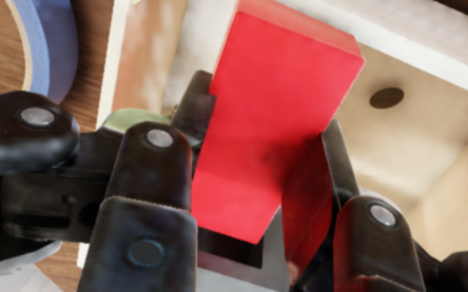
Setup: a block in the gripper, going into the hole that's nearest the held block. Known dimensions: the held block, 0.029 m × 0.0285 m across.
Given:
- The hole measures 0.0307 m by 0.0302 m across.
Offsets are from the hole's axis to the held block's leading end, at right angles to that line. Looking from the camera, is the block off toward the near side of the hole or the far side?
Far side
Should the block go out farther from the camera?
No
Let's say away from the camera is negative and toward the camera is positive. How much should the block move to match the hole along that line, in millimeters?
+3.8 mm
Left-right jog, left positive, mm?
-3.2 mm
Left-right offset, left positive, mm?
3.2 mm
